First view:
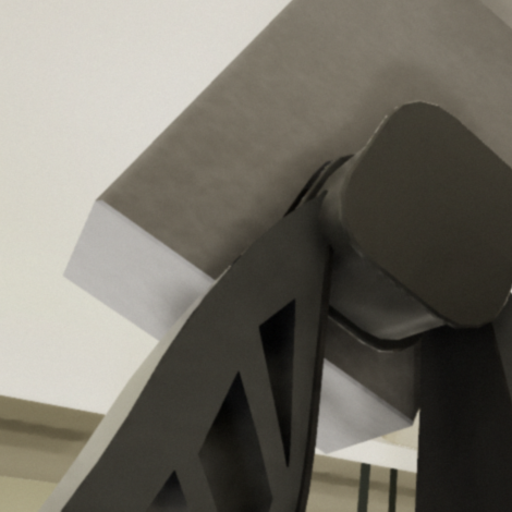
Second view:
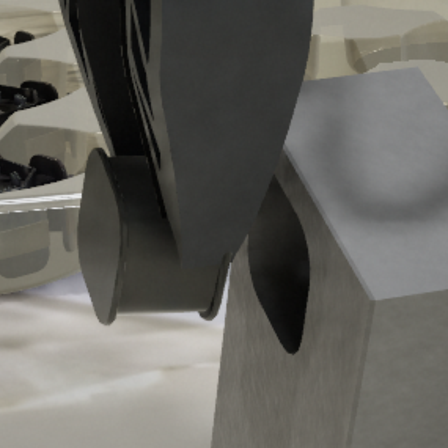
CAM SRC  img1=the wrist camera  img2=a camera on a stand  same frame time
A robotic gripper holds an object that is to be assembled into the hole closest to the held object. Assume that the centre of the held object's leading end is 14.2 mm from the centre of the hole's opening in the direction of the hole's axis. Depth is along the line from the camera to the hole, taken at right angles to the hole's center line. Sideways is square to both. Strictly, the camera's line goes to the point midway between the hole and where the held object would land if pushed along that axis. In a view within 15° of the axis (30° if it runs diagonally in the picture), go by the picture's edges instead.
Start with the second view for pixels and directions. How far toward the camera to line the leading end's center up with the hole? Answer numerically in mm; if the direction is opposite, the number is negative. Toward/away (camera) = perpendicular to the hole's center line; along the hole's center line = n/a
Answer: -9
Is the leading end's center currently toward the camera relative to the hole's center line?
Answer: Yes
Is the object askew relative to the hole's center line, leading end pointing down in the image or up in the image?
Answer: Down
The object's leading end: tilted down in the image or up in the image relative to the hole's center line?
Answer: Down
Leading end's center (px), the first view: [369, 251]
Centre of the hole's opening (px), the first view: [365, 244]
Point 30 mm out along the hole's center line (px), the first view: [462, 169]
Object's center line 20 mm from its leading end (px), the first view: [443, 210]
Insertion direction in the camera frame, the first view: [-0.52, 0.42, 0.74]
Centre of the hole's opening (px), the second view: [277, 259]
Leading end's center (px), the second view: [212, 231]
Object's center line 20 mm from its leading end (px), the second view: [103, 236]
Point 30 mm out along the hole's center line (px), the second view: [120, 282]
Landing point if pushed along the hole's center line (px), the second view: [287, 221]
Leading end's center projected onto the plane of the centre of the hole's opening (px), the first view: [329, 282]
